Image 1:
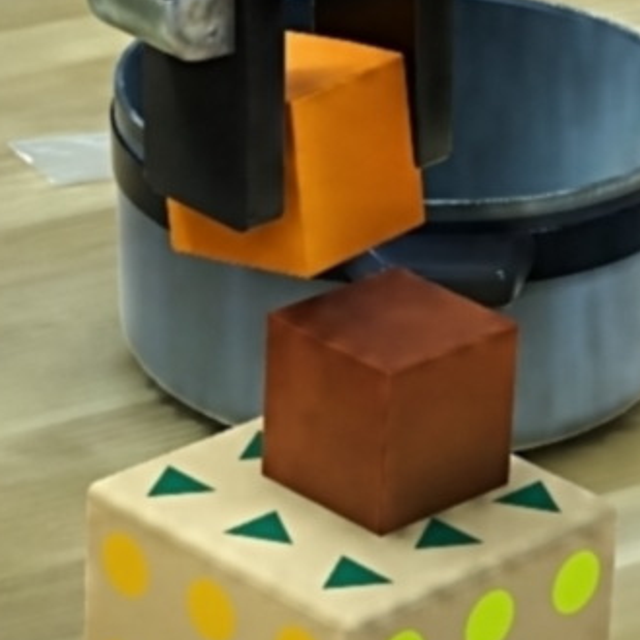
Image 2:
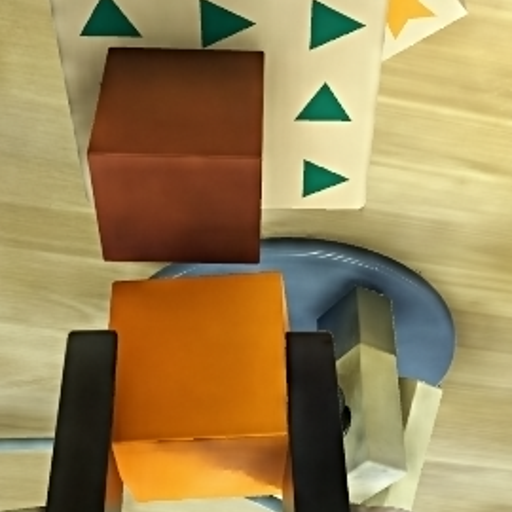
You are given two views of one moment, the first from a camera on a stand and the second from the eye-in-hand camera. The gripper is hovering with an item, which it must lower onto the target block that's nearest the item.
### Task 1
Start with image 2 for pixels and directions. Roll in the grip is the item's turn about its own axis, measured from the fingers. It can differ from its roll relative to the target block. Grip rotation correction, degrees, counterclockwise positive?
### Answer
-7°
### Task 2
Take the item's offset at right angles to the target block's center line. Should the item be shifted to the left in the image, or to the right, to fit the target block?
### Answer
It should be shifted to the left.
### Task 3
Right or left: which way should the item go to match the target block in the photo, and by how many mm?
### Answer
Left, 6 mm
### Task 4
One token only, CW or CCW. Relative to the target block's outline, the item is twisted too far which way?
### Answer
CCW
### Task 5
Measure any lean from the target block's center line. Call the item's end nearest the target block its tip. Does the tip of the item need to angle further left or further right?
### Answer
Further right
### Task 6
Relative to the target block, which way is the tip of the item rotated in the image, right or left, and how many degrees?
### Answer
Left, 3 degrees
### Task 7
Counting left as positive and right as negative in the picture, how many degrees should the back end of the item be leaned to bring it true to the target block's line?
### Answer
3°
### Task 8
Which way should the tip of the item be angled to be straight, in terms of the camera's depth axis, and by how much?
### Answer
Away from the camera, 8°
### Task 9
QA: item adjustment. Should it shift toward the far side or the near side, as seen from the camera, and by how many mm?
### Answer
Near side, 14 mm
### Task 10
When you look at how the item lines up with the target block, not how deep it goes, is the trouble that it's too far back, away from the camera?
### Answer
Yes
